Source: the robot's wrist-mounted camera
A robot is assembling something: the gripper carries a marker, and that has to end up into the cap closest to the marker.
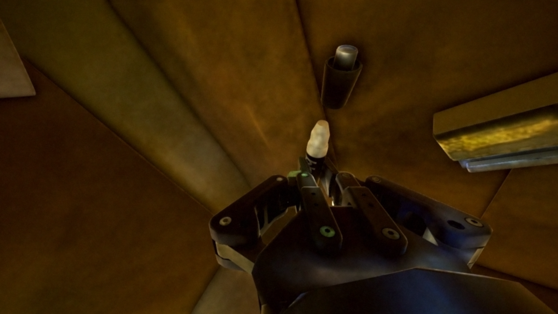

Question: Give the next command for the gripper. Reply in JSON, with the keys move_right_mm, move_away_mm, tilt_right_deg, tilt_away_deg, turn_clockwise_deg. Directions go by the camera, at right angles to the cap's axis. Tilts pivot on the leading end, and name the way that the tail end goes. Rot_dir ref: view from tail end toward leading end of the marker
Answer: {"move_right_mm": 3.0, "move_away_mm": -3.2, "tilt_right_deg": -1, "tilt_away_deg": 6, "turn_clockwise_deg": 0}
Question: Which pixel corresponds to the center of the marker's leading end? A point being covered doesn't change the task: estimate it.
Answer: [322, 123]
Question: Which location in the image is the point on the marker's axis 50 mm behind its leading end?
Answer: [312, 166]
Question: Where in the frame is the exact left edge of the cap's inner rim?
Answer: [321, 99]
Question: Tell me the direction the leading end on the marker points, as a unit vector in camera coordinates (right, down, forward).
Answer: [0.01, -0.69, -0.72]
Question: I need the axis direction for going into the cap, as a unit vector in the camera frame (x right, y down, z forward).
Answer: [-0.01, -0.60, -0.80]
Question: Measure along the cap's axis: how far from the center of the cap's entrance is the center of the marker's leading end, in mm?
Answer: 21 mm
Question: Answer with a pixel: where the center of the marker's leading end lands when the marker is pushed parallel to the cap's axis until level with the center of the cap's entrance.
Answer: [329, 97]
